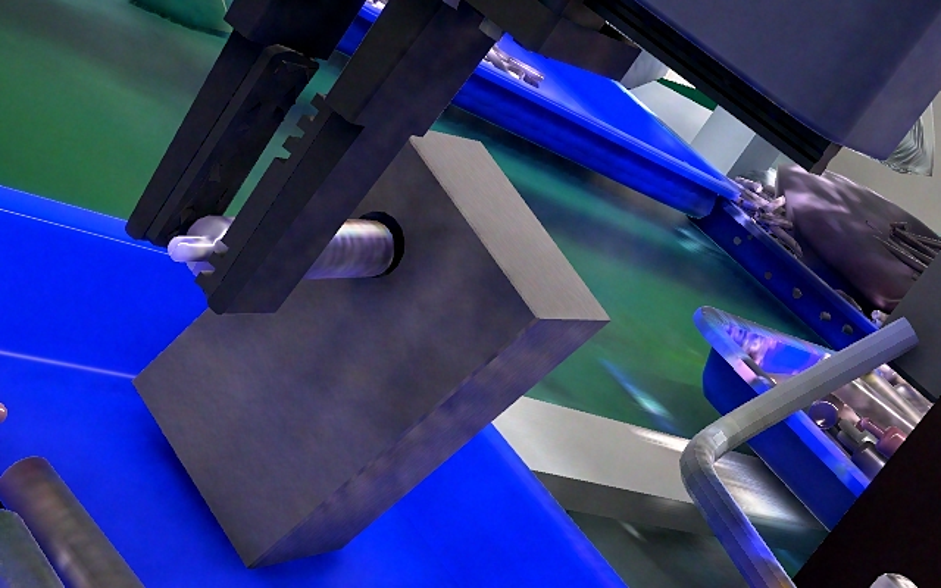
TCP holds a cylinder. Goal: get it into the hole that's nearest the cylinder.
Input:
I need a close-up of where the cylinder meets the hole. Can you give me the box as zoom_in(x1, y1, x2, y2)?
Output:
zoom_in(290, 170, 440, 320)
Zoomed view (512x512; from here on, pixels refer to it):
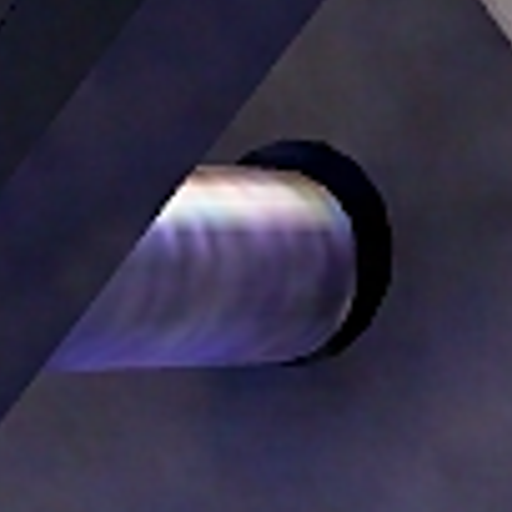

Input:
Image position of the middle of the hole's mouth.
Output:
(293, 253)

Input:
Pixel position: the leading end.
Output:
(278, 265)

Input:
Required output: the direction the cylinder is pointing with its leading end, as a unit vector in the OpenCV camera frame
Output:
[0.41, -0.03, 0.91]

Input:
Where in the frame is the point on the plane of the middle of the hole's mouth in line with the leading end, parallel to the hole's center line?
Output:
(292, 266)

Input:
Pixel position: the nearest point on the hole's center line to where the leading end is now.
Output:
(279, 251)

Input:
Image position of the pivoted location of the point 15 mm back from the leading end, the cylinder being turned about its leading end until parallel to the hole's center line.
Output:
(137, 252)

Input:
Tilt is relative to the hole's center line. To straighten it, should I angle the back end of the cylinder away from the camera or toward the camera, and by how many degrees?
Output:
Away from the camera, 3 degrees
